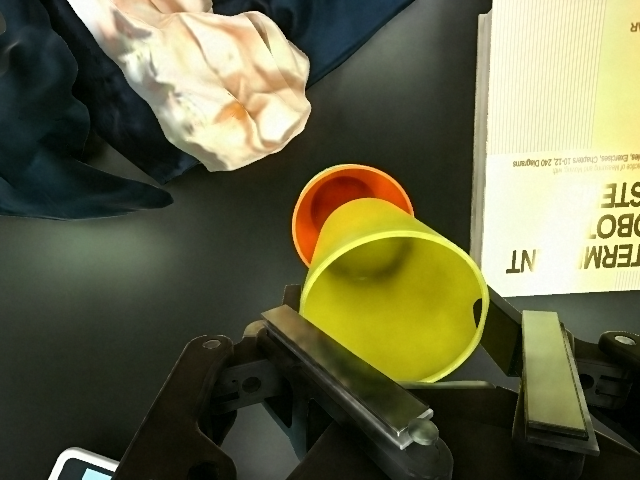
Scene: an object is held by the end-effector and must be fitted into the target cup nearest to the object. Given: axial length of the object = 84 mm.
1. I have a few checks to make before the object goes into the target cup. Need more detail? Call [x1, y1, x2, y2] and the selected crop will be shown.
[250, 120, 540, 410]
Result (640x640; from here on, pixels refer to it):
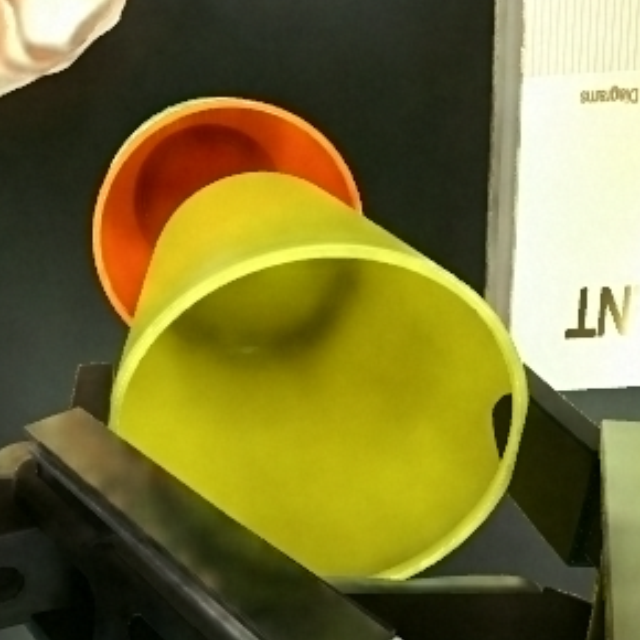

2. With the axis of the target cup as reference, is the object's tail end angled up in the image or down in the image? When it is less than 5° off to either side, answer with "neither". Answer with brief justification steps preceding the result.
Leading end at (253, 265)
50 mm back along its center line: (284, 353)
If it were straight, that would be at (283, 315)
The difference has a component of 38.3 px down in the image
At about 4.36 px/mm, that's 38.3 / 4.36 = 8.8 mm
Its tail end leans asin(8.8 / 50) = 10° that way, so its leading end points up in the image
Answer: down

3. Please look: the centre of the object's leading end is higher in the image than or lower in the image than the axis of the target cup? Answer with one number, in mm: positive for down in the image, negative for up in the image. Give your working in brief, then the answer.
Leading end at (253, 265), target cup at (228, 237)
Gap along the axis ≈ 7.7 mm
Pushed straight in, it lands at (250, 259)
Its miss has a component of 22.2 px down in the image
Scale that way ≈ 3.42 px/mm
Offset = 22.2 / 3.42 = 6.5 mm
Answer: 6.5
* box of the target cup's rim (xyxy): [100, 106, 356, 359]
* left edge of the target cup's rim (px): (99, 237)
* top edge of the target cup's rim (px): (230, 106)
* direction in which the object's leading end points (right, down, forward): [-0.02, -0.39, 0.92]
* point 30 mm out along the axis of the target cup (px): (240, 259)
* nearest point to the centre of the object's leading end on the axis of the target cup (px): (231, 242)
